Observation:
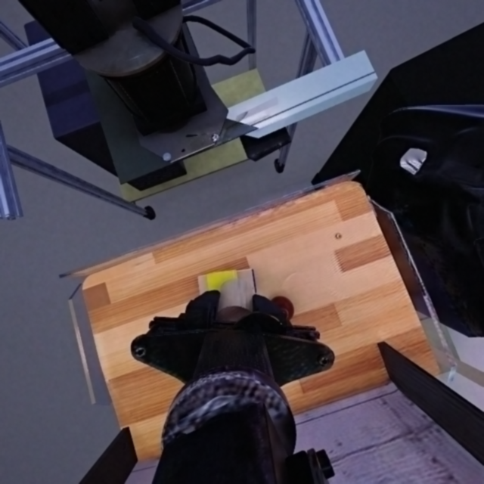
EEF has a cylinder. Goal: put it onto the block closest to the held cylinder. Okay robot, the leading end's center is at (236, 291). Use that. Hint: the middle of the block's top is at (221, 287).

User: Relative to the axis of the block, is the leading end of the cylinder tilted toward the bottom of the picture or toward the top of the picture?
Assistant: up
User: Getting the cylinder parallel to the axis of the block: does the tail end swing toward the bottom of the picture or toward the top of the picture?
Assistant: up
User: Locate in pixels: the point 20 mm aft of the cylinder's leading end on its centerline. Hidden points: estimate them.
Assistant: (235, 309)
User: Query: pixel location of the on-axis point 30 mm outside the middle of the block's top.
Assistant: (215, 291)
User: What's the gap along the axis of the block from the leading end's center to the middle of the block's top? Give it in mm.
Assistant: Unclear when looking along the axis: roughly 13 to 36 mm. A side view would help.
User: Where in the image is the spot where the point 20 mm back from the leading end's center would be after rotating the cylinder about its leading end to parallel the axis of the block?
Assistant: (233, 295)
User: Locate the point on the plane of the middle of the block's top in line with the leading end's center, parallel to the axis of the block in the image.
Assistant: (238, 288)
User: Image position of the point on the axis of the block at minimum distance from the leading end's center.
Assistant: (217, 290)
